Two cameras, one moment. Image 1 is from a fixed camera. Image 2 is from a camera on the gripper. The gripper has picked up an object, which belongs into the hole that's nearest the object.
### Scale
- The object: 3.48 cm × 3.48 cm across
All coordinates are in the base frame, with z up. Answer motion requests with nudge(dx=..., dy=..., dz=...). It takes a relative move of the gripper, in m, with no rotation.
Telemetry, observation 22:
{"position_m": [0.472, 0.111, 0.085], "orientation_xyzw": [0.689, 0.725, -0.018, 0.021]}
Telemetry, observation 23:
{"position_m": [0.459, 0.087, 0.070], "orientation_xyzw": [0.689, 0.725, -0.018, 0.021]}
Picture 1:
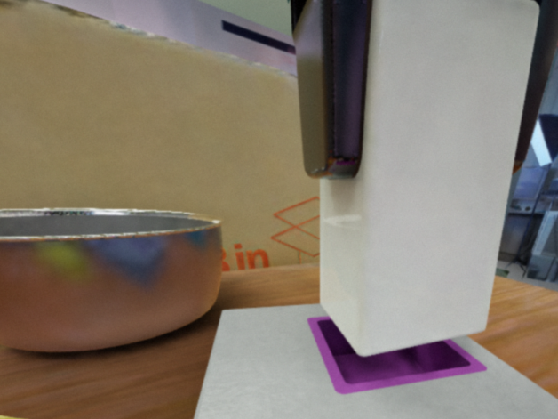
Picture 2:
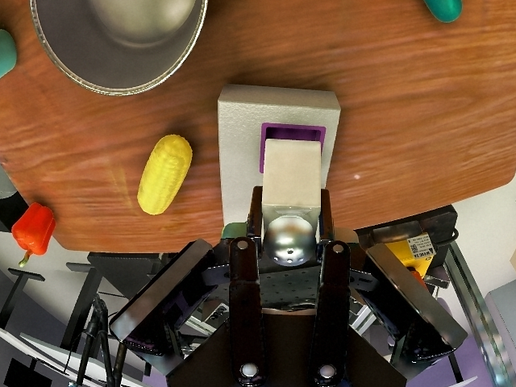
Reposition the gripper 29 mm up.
nudge(dx=0.000, dy=0.000, dz=0.029)
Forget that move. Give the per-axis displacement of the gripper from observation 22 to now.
[-0.013, -0.024, -0.015]
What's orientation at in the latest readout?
[0.689, 0.725, -0.018, 0.021]
